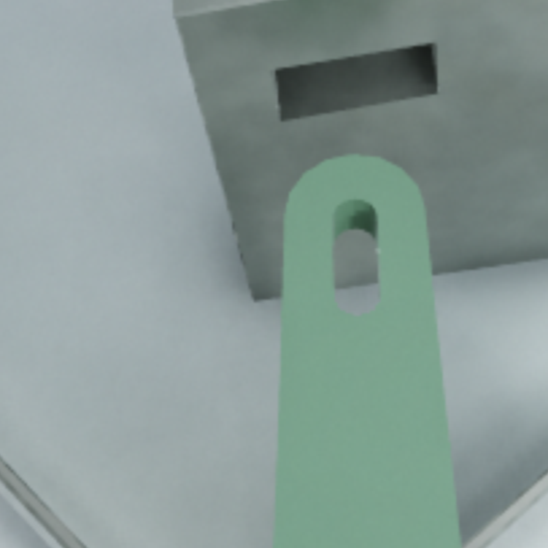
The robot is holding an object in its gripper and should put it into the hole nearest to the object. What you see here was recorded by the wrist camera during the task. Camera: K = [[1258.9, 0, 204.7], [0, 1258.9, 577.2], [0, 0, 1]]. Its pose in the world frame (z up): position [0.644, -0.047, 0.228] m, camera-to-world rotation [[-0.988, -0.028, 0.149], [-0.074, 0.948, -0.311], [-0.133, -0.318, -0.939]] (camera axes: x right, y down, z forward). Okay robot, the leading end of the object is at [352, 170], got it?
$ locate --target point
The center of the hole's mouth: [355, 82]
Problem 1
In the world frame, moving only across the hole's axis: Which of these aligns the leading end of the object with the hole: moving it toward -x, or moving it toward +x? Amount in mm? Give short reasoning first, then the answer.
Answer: Move to the right ≈ 2.1 mm, along [-0.99, -0.13, 0.05]
Move further from the camera ≈ -1.5 mm, along [-0.05, -0.01, -1.00]
x: 2.1 × -0.99 + -1.5 × -0.05 = -2.0 mm
Answer: -x, 2.0 mm
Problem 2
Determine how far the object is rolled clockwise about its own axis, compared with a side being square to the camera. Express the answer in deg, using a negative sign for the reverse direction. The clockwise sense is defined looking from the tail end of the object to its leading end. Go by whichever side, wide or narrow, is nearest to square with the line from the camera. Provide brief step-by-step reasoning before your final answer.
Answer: Across its leading end, its midline runs from [318, 172] to [386, 168]
Square to the camera, that would run from [318, 173] to [386, 168]
So it's rolled about 2° clockwise
Answer: 2
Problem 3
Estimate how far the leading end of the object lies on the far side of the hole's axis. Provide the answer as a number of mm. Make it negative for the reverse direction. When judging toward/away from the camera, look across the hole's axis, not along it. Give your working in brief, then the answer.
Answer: Leading end at [352, 170], hole at [355, 82]
Gap along the axis ≈ 15.1 mm
Pushed straight in, it lands at [343, 91]
Its miss has a component of 6.5 px further from the camera
Scale that way ≈ 4.28 px/mm
Offset = 6.5 / 4.28 = 1.5 mm
Answer: 1.5
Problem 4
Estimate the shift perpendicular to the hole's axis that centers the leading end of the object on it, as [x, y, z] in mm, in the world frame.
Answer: [-2.0, -0.3, 1.6]
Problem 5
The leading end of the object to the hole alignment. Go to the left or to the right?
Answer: Right
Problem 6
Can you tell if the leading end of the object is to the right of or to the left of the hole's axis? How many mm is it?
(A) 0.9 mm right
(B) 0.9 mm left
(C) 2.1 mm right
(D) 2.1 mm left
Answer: D
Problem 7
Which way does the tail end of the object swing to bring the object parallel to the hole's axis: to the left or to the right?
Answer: Right
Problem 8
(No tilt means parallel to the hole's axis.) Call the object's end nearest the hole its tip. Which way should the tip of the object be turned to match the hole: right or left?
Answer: Left
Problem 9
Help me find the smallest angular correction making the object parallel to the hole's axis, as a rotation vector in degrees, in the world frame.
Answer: [-1, 0, 4]
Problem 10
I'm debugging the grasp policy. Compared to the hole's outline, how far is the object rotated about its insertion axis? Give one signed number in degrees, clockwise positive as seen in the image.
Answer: 4°
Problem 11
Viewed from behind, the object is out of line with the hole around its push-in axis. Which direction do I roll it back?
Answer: Counterclockwise
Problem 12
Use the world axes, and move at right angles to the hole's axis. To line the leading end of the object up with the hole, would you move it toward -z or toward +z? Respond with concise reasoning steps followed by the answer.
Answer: Move to the right ≈ 2.1 mm, along [-0.99, -0.13, 0.05]
Move further from the camera ≈ -1.5 mm, along [-0.05, -0.01, -1.00]
z: 2.1 × 0.05 + -1.5 × -1.0 = 1.6 mm
Answer: +z
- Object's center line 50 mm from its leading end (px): [362, 464]
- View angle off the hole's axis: 50°
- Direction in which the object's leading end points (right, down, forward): [0.01, -0.94, 0.33]
